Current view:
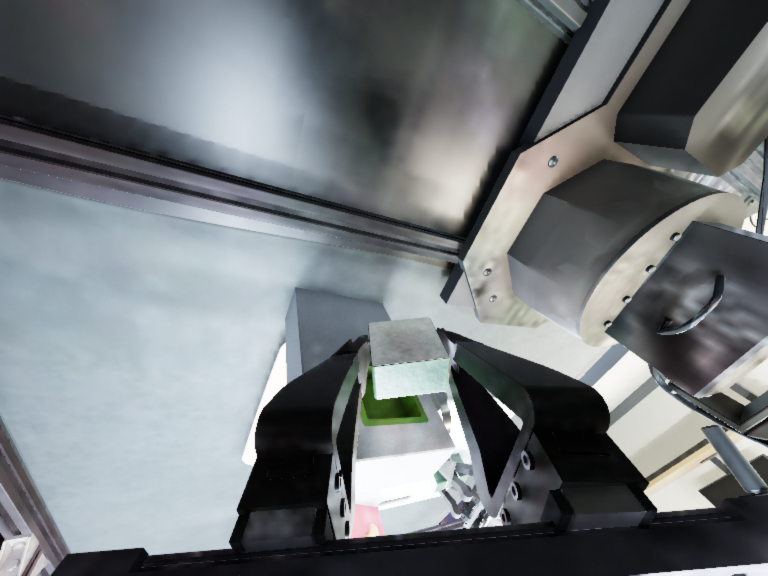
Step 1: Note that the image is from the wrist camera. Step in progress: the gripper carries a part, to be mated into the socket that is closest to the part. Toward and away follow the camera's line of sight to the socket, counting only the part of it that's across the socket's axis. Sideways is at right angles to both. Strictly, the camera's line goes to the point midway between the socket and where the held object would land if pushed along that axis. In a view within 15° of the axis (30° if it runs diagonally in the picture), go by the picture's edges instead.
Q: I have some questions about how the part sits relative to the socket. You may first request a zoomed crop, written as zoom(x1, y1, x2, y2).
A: zoom(260, 270, 500, 510)
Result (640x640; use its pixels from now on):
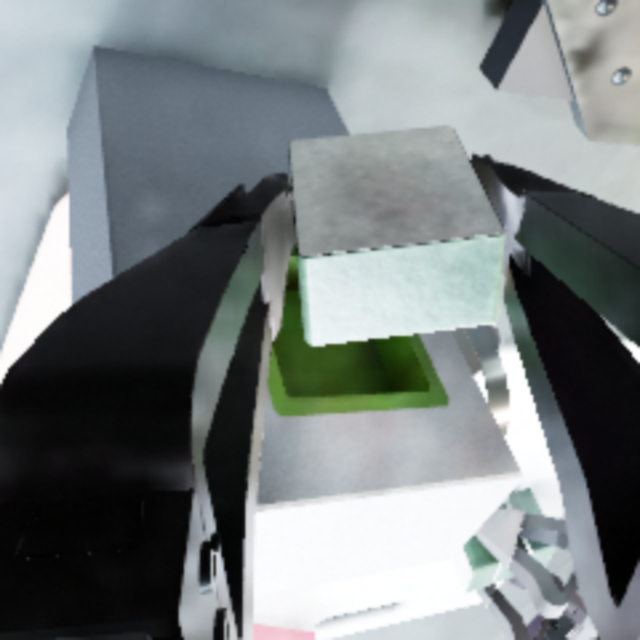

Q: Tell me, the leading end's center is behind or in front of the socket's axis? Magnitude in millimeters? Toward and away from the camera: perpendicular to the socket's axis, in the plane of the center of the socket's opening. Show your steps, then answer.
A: Leading end at (387, 267), socket at (336, 319)
Gap along the axis ≈ 29.5 mm
Pushed straight in, it lands at (329, 358)
Its miss has a component of 35.0 px toward the viewer
Scale that way ≈ 3.17 px/mm
Offset = 35.0 / 3.17 = 11.0 mm
So: 11.0 mm in front

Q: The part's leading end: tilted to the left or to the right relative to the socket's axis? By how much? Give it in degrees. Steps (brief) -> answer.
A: Leading end at (387, 267)
20 mm back along its center line: (384, 186)
If it were straight, that would be at (431, 196)
The difference has a component of 44.8 px to the left
At about 5.25 px/mm, that's 44.8 / 5.25 = 8.5 mm
Its tail end leans asin(8.5 / 20) = 25° that way, so its leading end points to the right
So: 25 deg right

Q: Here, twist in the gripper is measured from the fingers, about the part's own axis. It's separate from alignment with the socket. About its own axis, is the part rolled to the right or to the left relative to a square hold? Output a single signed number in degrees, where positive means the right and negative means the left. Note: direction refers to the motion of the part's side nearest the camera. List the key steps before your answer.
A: Across its leading end, its midline runs from (299, 277) to (473, 257)
Square in the fingers, that would run from (299, 273) to (474, 260)
So it's rolled about 3° to the right
So: +3

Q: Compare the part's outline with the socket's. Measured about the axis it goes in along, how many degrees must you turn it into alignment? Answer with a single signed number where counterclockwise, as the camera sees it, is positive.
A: +14 degrees

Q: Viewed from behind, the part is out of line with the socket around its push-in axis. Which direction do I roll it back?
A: Counterclockwise
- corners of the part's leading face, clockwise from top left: (294, 219), (450, 202), (502, 326), (305, 350)
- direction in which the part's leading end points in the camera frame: [0.06, 0.91, 0.41]
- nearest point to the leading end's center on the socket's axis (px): (390, 231)
